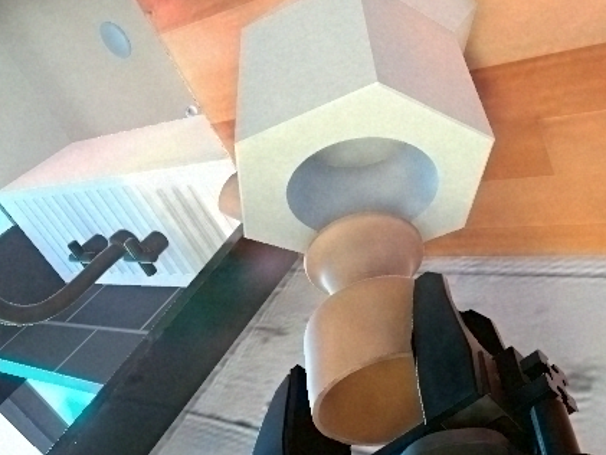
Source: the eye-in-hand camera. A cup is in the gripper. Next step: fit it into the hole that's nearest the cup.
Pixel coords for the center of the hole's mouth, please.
(363, 191)
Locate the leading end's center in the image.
(364, 255)
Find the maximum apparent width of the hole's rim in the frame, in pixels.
153 px
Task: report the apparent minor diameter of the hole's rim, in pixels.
98 px
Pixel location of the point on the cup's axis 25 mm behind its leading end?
(376, 313)
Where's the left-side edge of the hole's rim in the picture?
(287, 202)
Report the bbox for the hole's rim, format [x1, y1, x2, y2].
[286, 137, 438, 237]
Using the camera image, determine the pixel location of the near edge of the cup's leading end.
(357, 212)
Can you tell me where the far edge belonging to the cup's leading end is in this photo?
(370, 294)
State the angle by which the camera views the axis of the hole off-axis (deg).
50°
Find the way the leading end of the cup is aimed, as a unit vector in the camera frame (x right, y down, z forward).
[-0.18, -0.58, 0.79]
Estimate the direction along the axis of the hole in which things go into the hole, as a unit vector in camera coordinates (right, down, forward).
[-0.14, -0.71, 0.69]
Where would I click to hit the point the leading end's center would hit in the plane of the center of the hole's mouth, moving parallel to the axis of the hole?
(363, 246)
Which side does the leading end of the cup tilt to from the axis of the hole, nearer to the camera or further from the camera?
further
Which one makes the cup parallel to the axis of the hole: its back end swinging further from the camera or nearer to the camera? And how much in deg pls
further, 9°
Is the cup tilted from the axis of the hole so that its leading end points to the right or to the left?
left
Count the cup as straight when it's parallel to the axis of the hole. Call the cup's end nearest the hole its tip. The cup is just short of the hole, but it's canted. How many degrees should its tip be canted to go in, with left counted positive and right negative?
-3°
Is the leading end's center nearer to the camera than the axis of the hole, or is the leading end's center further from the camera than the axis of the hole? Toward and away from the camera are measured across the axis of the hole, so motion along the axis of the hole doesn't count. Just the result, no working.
further
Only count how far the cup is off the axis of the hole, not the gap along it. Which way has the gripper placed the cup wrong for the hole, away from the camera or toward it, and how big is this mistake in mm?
Away from the camera, 30.5 mm.
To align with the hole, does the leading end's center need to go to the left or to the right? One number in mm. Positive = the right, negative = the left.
2.7
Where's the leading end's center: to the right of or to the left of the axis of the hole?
left
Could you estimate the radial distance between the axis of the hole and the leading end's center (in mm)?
30.6 mm
